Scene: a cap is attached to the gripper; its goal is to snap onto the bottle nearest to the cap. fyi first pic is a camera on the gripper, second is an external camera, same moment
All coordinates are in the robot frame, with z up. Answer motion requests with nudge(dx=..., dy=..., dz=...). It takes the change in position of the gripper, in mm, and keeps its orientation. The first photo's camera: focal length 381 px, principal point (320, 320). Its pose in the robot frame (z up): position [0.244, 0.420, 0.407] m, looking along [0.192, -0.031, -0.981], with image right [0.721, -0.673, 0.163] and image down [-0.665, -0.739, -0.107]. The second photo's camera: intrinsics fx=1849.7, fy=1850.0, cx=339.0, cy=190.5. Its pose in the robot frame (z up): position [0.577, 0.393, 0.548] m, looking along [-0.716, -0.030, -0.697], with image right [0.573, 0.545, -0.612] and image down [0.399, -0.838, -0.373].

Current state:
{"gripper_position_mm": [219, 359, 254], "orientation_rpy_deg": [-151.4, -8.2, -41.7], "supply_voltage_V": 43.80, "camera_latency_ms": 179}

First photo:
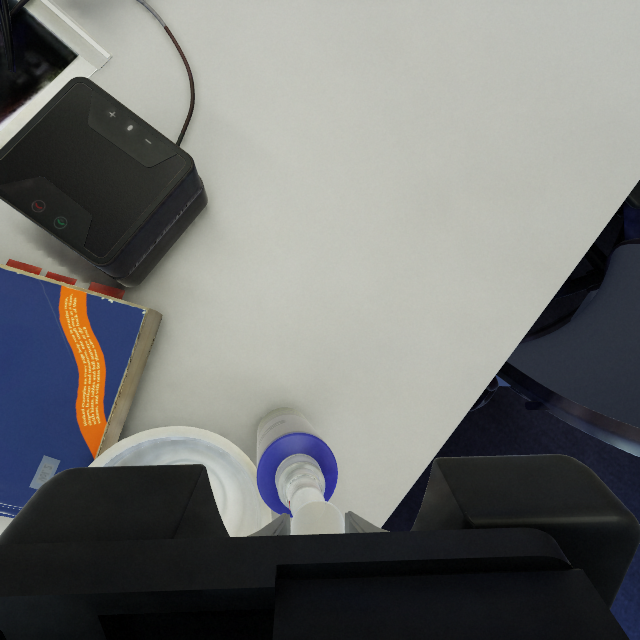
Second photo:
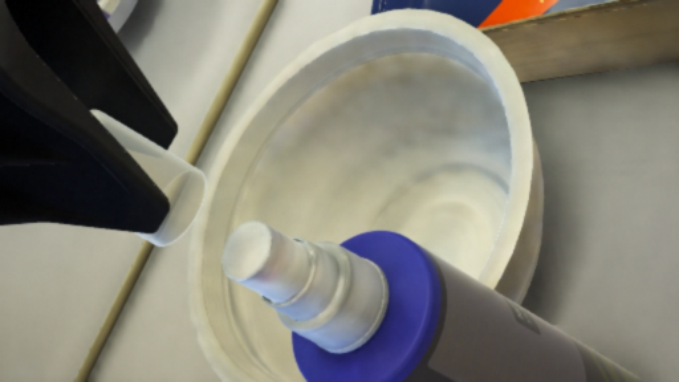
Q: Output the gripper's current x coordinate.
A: 219

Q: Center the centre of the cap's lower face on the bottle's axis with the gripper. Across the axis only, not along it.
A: nudge(dx=-2, dy=-1, dz=0)

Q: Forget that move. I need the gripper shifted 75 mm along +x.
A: nudge(dx=75, dy=0, dz=0)
